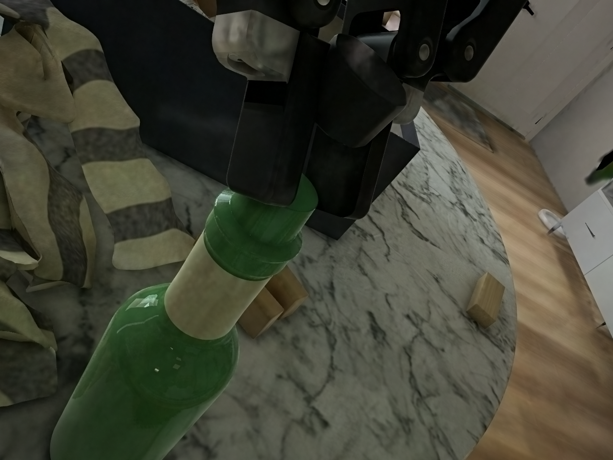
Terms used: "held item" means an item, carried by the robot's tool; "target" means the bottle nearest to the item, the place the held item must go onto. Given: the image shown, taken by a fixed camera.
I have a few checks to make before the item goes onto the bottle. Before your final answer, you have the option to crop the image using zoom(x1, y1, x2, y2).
zoom(130, 0, 410, 280)
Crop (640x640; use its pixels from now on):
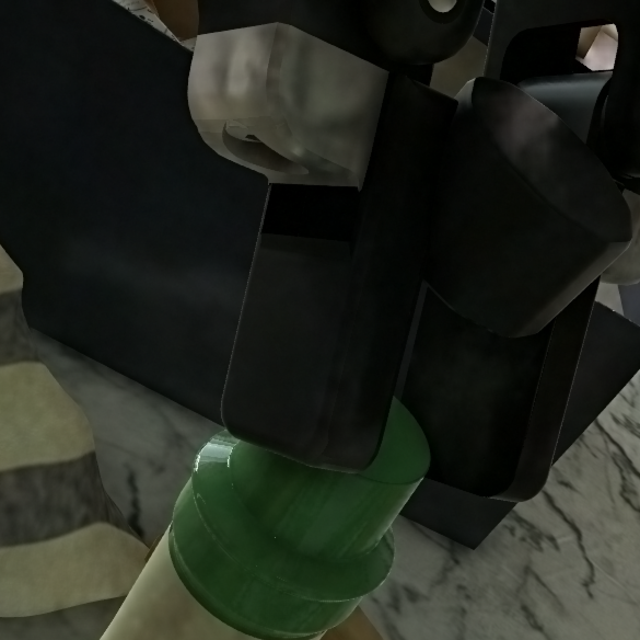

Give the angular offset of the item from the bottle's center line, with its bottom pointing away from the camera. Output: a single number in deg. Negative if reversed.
3

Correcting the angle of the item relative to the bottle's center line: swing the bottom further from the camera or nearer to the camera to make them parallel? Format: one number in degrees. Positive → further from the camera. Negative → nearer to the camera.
-3

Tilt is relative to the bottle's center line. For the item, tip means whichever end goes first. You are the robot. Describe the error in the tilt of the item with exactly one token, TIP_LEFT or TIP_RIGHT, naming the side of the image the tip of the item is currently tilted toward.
TIP_LEFT

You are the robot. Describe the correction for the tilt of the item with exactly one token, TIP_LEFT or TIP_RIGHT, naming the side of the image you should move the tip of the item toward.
TIP_RIGHT

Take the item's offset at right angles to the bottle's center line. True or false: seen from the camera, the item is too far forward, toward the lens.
False

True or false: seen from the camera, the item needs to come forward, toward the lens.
True

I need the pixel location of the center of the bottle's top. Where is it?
x=358, y=420

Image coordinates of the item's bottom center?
x=462, y=257

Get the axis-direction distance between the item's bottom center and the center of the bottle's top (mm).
22.2

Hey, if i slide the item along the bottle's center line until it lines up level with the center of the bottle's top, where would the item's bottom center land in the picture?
x=360, y=404
